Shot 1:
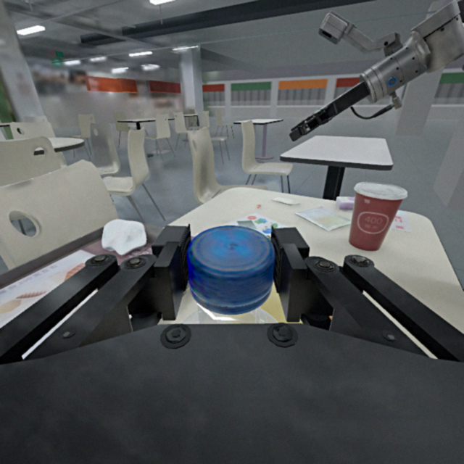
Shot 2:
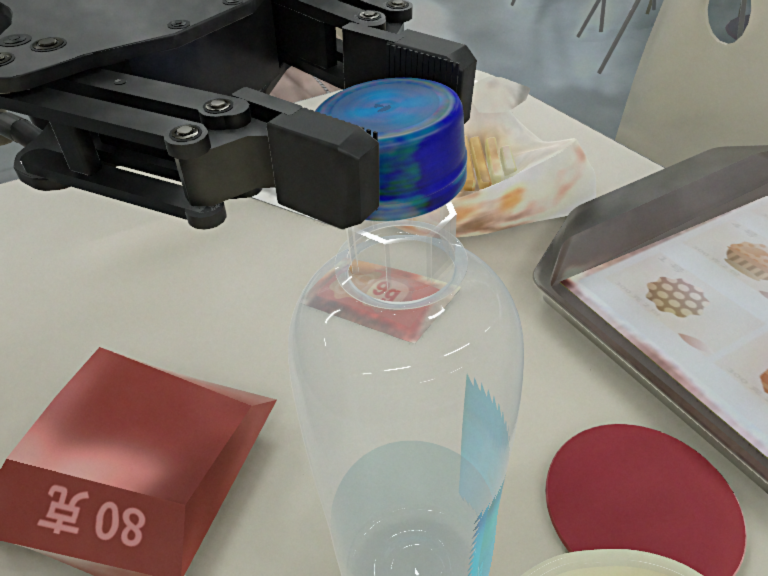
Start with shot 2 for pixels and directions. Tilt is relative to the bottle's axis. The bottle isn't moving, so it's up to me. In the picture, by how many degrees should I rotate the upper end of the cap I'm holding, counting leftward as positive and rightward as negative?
-3.7°
